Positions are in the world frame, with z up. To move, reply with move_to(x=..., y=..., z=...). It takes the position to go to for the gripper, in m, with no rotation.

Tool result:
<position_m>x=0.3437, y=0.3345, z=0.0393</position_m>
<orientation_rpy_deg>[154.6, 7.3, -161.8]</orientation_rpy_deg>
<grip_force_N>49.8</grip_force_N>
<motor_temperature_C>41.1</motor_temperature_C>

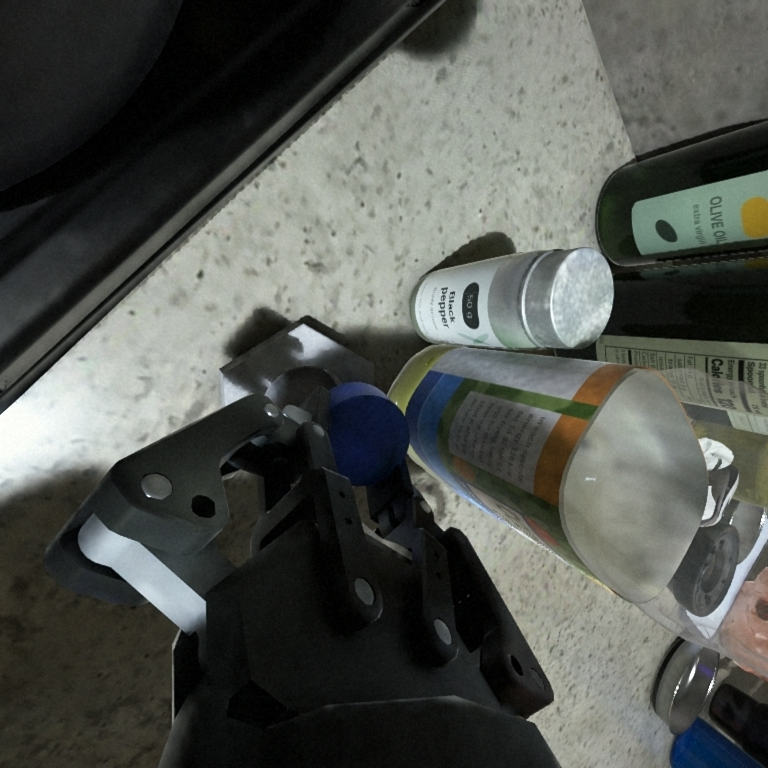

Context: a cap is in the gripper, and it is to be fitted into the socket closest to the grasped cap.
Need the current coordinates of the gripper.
x=0.3437, y=0.3345, z=0.0393
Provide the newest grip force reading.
49.8 N
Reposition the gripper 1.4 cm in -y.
move_to(x=0.3437, y=0.3205, z=0.0393)
